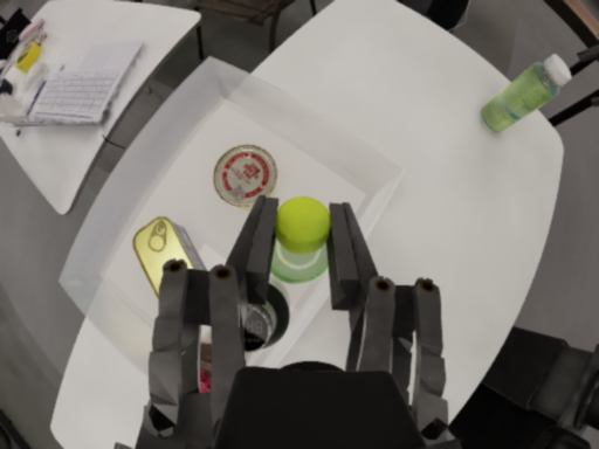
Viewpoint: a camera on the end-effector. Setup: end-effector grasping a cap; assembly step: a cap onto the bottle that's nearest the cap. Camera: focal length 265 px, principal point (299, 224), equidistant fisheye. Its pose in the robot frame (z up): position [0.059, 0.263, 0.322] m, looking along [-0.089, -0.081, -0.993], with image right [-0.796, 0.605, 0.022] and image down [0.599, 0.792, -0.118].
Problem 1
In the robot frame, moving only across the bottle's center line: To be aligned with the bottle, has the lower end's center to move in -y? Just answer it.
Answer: no
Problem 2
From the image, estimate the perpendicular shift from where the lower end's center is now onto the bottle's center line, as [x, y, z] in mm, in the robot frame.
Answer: [5.8, 5.9, 0.0]
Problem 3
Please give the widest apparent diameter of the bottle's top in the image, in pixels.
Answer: 40
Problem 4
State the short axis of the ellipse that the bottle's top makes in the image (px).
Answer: 40
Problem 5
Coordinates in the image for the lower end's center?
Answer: (302, 230)
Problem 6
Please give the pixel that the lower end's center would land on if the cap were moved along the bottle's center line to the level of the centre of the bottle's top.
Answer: (301, 232)
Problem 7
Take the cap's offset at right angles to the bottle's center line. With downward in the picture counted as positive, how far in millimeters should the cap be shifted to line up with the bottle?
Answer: +8 mm
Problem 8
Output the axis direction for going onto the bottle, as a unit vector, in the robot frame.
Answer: [0.00, 0.00, -1.00]
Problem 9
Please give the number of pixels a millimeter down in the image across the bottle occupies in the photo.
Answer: 1.6
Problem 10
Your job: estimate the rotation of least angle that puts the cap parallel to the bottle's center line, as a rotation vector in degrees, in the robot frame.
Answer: [-17, 16, 0]
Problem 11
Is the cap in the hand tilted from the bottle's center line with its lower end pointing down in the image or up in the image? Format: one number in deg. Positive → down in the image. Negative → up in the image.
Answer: 23
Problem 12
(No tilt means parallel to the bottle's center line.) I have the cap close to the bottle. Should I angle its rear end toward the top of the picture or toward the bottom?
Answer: Bottom
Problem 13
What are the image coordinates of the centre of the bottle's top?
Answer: (299, 245)
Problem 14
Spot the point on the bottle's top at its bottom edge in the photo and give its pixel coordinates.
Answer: (299, 266)
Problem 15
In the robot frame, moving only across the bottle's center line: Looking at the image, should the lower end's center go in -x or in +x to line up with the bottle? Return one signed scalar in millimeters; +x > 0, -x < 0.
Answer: 6
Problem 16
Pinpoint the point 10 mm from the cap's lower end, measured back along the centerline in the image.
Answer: (303, 221)
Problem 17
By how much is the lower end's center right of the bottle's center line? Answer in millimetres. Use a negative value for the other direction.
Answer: 1
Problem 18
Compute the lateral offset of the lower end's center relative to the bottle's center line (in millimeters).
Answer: 8
